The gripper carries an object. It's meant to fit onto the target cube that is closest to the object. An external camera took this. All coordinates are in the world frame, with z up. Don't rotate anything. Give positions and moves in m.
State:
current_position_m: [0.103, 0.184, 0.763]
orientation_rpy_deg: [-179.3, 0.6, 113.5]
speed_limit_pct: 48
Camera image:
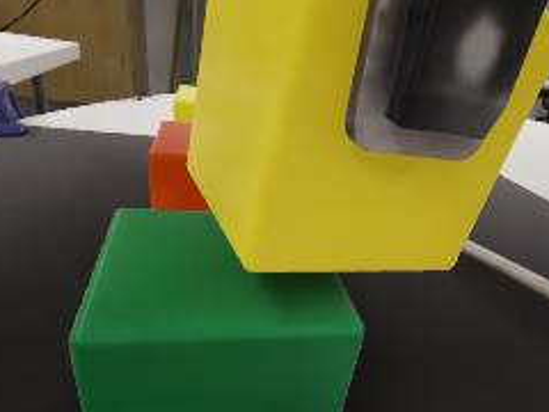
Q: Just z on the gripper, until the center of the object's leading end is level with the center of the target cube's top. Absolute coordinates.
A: [0.103, 0.184, 0.757]
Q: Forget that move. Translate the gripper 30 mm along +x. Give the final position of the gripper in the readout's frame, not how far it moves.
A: [0.133, 0.184, 0.763]
